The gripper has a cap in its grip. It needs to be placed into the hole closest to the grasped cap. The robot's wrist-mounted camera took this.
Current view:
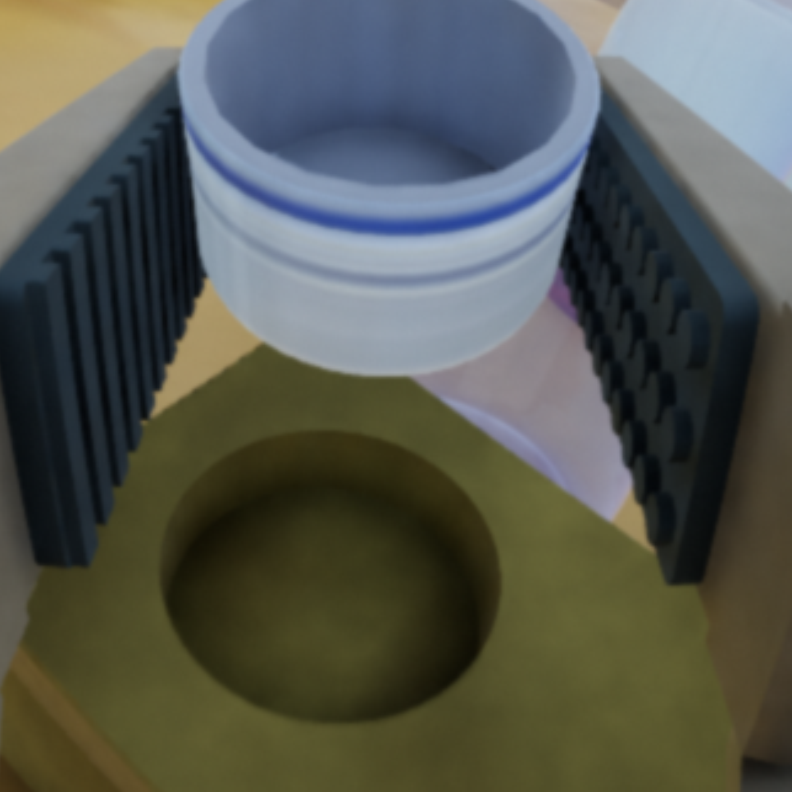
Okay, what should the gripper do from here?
Swing the cap's rear end 3 degrees to the right and 4 degrees away from the viewer, pivoting on its leading end. Move the cap 15.0 mm toward the viewer. Then guide it straight in.

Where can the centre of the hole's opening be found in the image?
[332, 565]

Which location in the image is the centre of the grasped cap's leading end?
[378, 241]

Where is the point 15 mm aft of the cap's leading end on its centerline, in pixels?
[387, 116]

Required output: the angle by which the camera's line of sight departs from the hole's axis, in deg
30

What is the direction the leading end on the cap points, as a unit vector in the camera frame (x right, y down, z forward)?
[-0.04, 0.74, 0.68]

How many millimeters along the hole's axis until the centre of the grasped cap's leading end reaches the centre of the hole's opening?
34.2 mm

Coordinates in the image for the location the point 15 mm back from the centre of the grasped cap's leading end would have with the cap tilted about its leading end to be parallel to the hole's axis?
[399, 110]

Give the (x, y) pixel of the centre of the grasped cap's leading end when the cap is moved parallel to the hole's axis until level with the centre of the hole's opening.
[345, 455]
